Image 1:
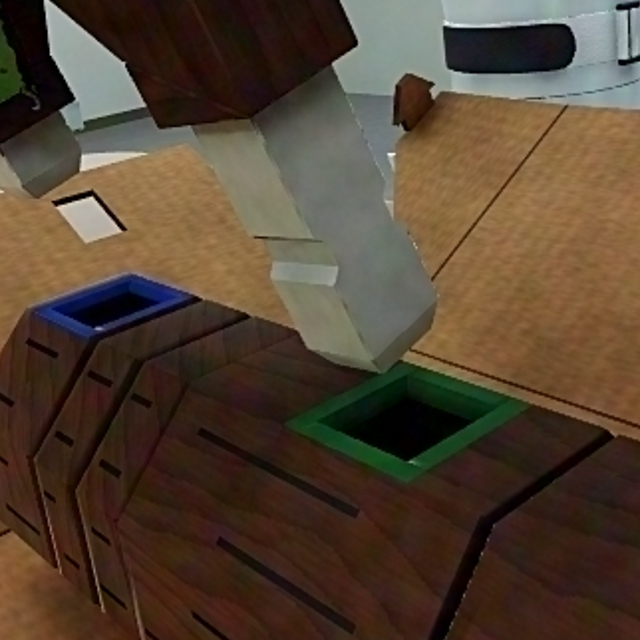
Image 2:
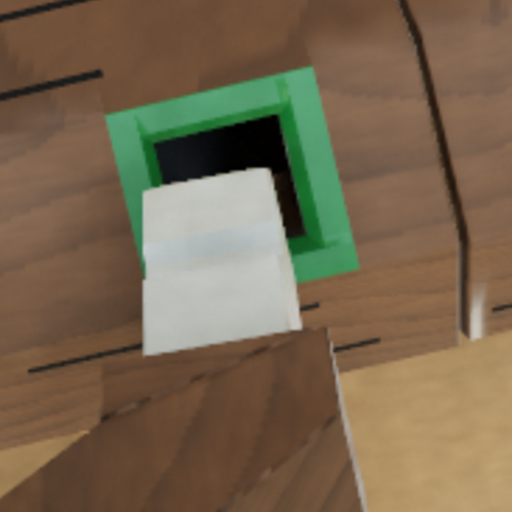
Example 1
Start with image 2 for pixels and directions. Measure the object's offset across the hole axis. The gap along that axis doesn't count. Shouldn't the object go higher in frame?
Yes

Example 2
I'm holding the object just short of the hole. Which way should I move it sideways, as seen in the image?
Right.

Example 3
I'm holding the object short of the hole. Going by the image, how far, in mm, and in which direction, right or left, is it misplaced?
2.3 mm, left

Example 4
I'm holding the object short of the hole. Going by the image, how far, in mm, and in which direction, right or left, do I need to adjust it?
2.3 mm, right

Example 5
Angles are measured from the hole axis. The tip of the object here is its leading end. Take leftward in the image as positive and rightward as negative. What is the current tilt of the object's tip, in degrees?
-3°

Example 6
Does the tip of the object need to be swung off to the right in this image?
No.

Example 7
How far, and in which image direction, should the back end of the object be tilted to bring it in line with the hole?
3° to the right

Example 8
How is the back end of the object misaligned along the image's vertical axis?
Tilted down
